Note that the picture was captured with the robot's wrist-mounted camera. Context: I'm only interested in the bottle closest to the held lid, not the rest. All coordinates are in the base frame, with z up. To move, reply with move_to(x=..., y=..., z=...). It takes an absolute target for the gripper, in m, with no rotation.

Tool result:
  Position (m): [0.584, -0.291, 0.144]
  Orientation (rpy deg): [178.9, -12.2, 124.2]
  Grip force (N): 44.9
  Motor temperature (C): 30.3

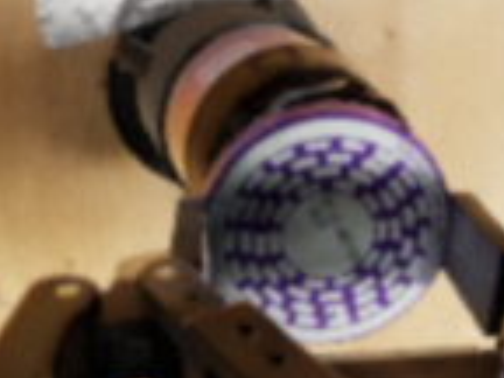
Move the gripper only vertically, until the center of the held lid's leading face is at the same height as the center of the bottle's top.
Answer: move_to(x=0.584, y=-0.291, z=0.131)
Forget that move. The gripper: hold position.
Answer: move_to(x=0.584, y=-0.291, z=0.144)
